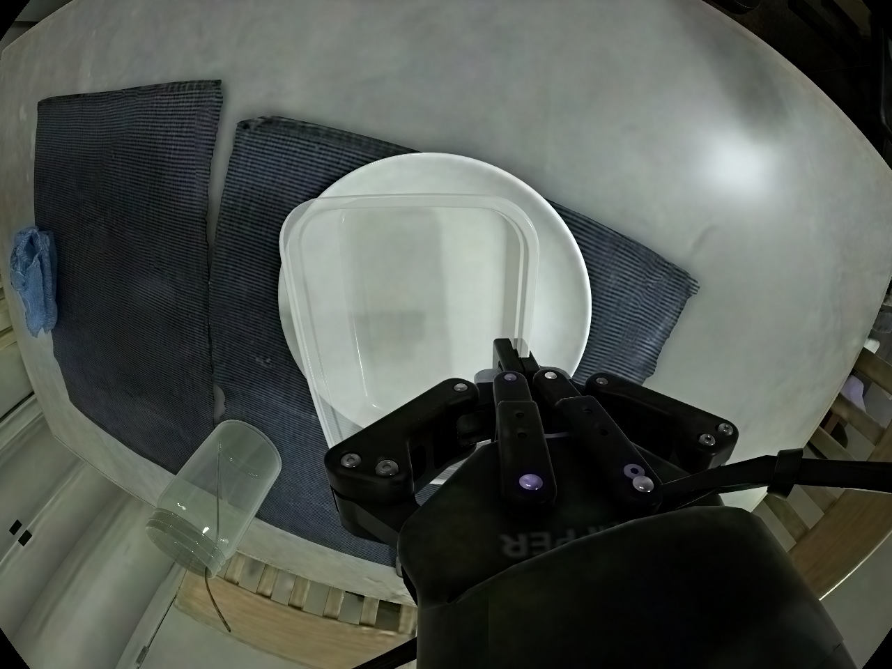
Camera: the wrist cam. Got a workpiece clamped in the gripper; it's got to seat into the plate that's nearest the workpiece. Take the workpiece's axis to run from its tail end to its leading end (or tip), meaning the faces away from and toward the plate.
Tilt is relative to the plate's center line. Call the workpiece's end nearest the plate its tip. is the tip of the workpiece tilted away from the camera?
no

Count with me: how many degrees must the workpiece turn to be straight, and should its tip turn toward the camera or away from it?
4 degrees, away from the camera.

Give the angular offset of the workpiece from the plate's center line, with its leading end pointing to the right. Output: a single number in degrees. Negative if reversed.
-2

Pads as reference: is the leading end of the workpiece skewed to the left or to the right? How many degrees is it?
6° right

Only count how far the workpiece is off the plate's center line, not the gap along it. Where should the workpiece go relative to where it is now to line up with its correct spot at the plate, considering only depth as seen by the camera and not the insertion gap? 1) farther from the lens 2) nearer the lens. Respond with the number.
1

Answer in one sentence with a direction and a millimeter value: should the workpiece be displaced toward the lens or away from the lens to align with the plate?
It should be displaced 8.1 mm away from the lens.

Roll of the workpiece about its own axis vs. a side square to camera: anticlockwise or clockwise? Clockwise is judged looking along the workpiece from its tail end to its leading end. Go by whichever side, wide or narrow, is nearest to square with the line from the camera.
Anticlockwise
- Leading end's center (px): (426, 323)
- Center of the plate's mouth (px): (427, 325)
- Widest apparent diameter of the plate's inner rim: 301 px
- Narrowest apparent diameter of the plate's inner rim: 276 px
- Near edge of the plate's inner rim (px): (481, 171)
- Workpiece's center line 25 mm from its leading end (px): (420, 347)
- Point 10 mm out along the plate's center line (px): (425, 332)
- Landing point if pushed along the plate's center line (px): (429, 313)
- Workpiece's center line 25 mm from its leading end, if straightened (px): (419, 343)
